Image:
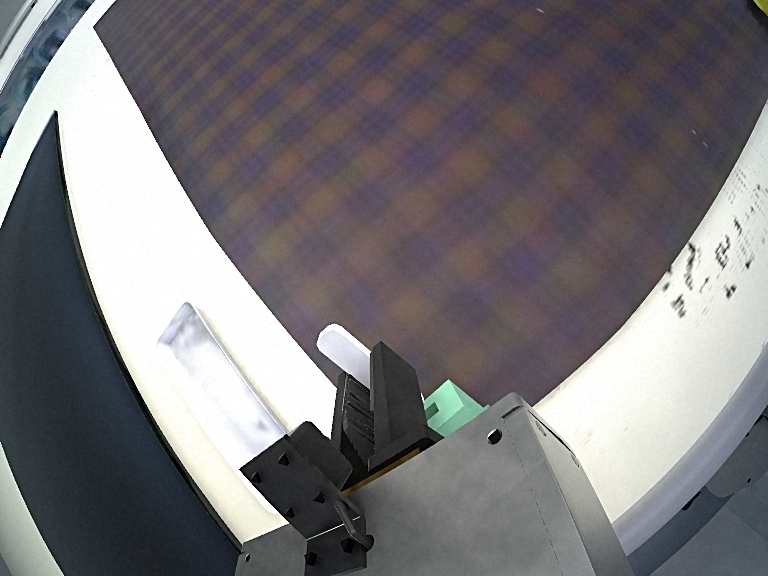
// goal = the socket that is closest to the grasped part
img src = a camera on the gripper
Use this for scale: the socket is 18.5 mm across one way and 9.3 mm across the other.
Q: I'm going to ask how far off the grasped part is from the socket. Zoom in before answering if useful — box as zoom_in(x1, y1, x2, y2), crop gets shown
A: zoom_in(330, 330, 470, 470)
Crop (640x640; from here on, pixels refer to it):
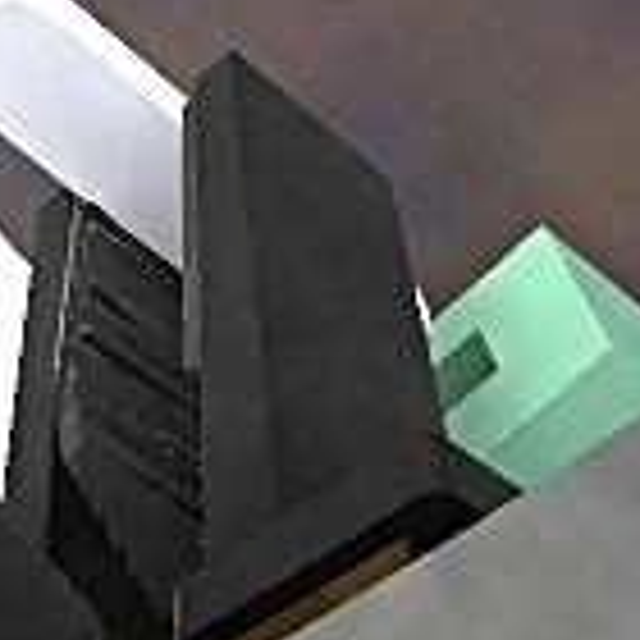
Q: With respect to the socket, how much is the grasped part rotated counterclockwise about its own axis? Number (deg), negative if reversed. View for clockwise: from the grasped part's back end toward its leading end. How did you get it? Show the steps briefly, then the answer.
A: Across its leading end, its midline runs from (363, 385) to (437, 331)
Matched to the socket, that would run from (364, 389) to (437, 328)
So it's rolled about 7° clockwise
Answer: -7
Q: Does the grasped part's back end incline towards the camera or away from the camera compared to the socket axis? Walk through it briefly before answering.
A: Leading end at (400, 359)
50 mm back along its center line: (125, 141)
If it were straight, that would be at (125, 159)
The difference has a component of 12.0 px away from the camera
At about 3.6 px/mm, that's 12.0 / 3.6 = 3.3 mm
Its back end leans asin(3.3 / 50) = 4° that way, so its leading end points towards the camera
Answer: away
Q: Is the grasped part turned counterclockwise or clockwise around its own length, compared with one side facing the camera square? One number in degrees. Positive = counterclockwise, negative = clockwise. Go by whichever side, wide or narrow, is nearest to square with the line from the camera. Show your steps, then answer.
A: Across its leading end, its midline runs from (363, 385) to (437, 331)
Square to the camera, that would run from (369, 397) to (431, 320)
So it's rolled about 27° clockwise
Answer: -27
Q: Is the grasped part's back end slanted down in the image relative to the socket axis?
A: no
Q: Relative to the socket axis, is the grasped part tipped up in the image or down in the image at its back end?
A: up
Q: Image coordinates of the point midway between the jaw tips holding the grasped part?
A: (214, 200)
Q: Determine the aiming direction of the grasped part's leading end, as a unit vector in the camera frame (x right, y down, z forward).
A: [0.70, 0.66, 0.29]
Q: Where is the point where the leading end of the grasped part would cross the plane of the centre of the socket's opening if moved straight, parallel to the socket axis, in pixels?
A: (440, 387)
